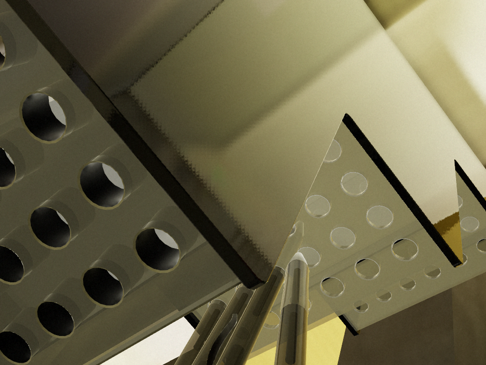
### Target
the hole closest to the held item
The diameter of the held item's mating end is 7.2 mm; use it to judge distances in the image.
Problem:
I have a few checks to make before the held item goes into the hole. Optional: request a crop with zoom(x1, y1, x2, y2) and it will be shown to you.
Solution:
zoom(260, 200, 360, 300)
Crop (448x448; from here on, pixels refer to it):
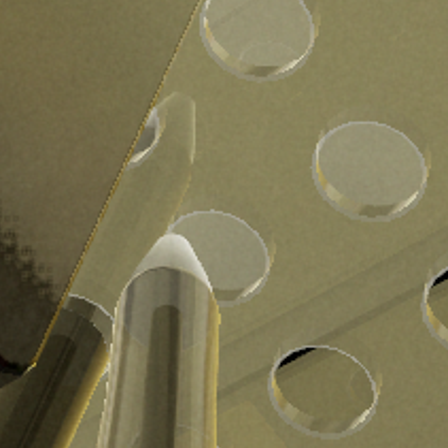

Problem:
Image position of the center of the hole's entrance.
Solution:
(214, 258)

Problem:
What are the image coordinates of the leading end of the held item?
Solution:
(173, 245)

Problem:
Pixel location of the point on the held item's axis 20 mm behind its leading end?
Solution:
(166, 332)

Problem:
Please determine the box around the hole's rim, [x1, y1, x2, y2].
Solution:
[165, 213, 265, 302]

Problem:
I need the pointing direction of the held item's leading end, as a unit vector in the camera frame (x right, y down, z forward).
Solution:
[0.13, -0.31, 0.94]

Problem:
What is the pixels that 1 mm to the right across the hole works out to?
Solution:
9.4

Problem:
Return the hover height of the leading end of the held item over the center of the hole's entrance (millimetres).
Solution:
2

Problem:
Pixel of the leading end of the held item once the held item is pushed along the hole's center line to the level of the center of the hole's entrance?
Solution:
(177, 235)

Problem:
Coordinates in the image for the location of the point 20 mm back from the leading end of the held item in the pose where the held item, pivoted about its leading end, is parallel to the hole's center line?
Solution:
(130, 345)

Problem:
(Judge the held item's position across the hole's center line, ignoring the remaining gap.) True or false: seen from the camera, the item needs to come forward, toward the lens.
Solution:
False

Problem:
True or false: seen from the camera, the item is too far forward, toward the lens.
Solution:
True

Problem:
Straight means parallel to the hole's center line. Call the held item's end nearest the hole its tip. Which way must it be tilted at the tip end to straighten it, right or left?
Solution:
right

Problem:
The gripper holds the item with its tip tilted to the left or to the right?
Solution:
The tip is tilted to the left.

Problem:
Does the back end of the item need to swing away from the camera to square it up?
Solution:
Yes

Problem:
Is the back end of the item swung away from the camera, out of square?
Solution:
No

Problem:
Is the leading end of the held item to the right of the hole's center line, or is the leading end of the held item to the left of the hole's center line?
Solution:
left

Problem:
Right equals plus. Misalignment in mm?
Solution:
-5 mm

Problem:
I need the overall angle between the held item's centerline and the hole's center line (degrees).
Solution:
12
